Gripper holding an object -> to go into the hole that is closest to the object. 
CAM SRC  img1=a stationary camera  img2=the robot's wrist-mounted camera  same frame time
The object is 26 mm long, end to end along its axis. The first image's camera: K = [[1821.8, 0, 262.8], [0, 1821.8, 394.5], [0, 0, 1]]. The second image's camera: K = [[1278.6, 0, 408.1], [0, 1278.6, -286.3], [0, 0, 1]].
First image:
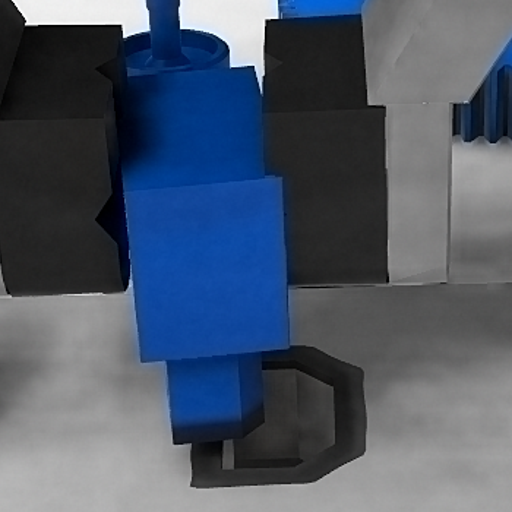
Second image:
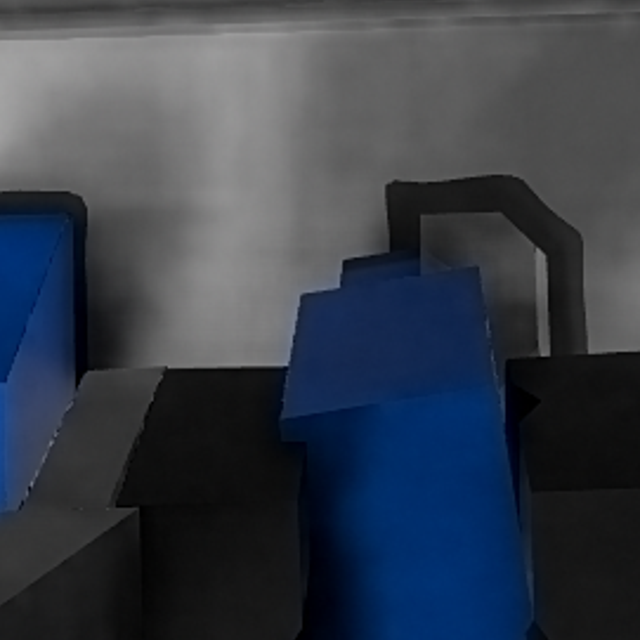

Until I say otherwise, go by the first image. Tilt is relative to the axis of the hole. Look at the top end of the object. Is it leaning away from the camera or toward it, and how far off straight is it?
Toward the camera, 3.5 degrees

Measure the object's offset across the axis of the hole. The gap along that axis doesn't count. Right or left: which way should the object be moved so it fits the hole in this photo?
right
